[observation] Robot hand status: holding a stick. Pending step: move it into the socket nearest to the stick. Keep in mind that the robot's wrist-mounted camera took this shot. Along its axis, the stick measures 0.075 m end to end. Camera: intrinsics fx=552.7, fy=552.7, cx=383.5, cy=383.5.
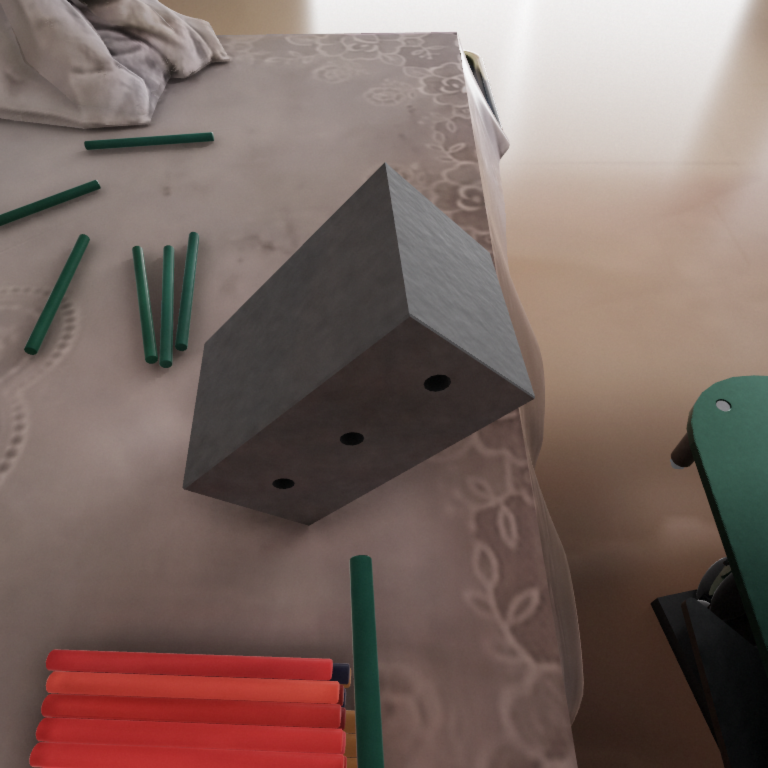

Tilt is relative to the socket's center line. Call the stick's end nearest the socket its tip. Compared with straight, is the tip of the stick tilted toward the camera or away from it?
The tip is tilted 5° toward the camera.
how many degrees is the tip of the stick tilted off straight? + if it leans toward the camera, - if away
+5°
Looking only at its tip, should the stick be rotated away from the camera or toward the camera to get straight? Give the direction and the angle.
Away from the camera, 5°
